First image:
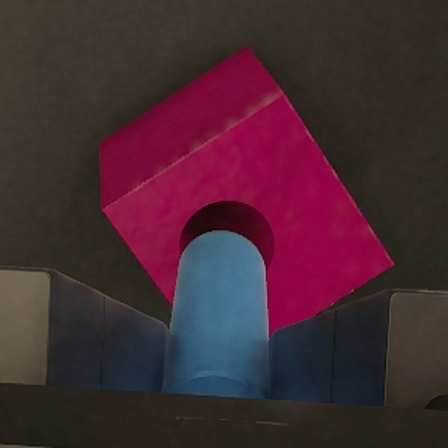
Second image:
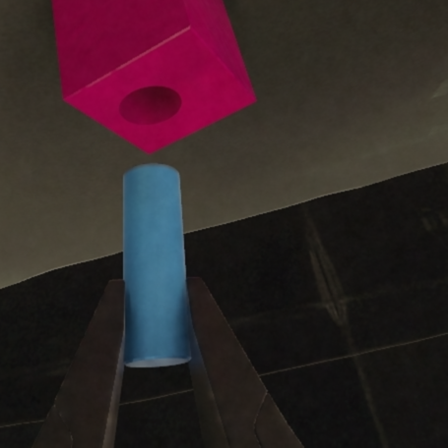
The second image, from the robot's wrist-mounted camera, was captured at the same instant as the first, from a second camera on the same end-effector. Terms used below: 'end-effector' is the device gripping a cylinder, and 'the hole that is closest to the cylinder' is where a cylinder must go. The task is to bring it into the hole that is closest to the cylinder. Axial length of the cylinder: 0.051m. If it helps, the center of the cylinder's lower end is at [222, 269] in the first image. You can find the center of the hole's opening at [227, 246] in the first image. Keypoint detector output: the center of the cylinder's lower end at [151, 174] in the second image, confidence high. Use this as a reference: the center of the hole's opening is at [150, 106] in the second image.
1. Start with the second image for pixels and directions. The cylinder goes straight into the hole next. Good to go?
Not yet. Swing the cylinder's tail end 8.1° right, pivoting on its leading end. Shift the cylinder 4.0 mm right and 7.6 mm away from the camera. Then push it straight in.
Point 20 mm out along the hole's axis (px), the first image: [240, 284]
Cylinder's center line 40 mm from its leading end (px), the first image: [218, 383]
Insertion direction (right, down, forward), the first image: [-0.09, -0.25, 0.97]
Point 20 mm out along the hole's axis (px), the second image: [161, 158]
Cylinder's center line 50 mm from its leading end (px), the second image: [158, 359]
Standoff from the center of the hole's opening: 28.9 mm
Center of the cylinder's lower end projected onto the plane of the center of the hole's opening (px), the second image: [135, 94]
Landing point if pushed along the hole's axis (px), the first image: [205, 215]
